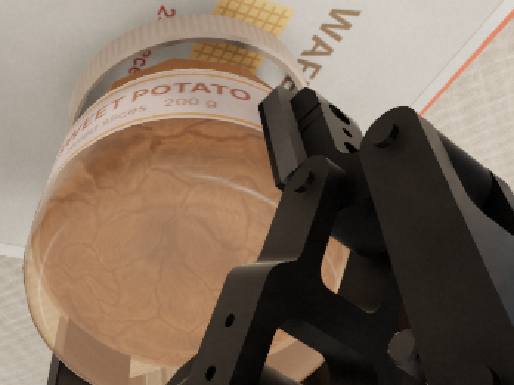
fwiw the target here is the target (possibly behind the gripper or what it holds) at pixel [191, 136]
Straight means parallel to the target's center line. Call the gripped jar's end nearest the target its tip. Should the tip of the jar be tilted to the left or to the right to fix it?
The tip should be tilted to the left.
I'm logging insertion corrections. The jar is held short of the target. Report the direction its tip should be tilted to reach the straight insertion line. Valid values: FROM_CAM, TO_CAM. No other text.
TO_CAM
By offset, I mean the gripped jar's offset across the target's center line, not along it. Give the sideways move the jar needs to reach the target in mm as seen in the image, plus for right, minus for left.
+1.0 mm
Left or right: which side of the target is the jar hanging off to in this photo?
left
